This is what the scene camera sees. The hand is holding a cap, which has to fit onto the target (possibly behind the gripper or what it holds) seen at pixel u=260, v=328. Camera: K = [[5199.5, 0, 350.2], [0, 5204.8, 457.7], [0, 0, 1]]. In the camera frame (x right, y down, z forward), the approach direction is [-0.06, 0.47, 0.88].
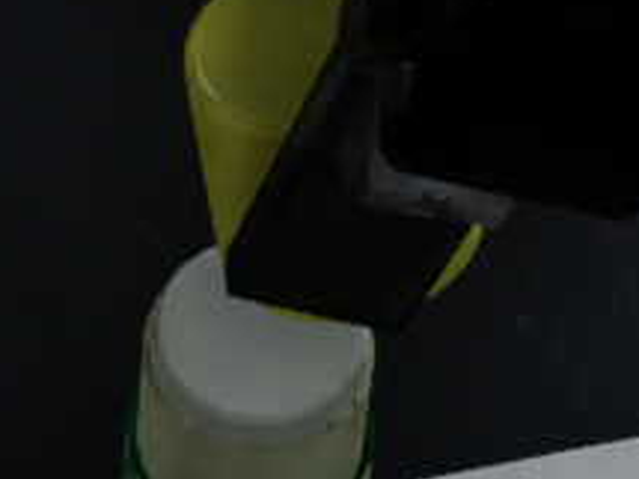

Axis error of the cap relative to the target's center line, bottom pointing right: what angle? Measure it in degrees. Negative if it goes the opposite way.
12
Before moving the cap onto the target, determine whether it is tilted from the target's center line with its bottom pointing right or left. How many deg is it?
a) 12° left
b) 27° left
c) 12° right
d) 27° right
c
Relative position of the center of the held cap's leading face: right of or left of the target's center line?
Right
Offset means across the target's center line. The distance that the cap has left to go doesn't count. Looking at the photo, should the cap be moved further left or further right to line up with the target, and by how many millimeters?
Further left, 8.9 mm
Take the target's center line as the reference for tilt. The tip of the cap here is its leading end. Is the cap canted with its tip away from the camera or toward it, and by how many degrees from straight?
Tip toward the camera, 13°
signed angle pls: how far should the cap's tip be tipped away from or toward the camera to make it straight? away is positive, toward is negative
+13°
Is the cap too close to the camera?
No.
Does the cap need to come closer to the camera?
Yes.
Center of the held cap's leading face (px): (350, 227)
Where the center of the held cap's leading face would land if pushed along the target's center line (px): (340, 303)
